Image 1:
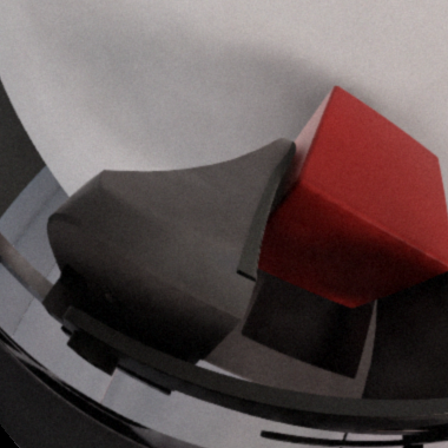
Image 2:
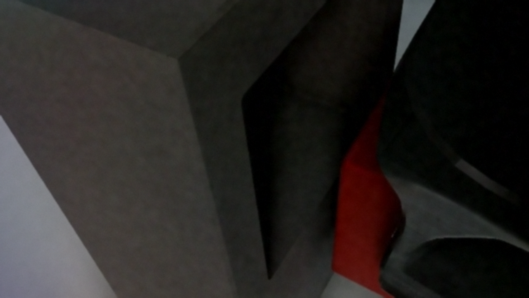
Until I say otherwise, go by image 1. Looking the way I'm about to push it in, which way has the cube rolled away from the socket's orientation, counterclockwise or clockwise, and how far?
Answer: Counterclockwise, 4°.
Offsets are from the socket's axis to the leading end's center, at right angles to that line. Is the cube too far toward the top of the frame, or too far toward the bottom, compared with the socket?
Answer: Too far toward the top
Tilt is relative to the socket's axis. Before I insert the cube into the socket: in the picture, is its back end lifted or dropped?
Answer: Lifted
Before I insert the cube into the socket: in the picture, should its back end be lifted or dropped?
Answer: Dropped
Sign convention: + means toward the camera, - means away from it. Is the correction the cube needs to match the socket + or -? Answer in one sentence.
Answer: The correction is +.
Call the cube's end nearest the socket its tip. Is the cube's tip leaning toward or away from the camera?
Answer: It's leaning toward the camera.
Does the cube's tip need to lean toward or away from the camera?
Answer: It needs to lean away from the camera.
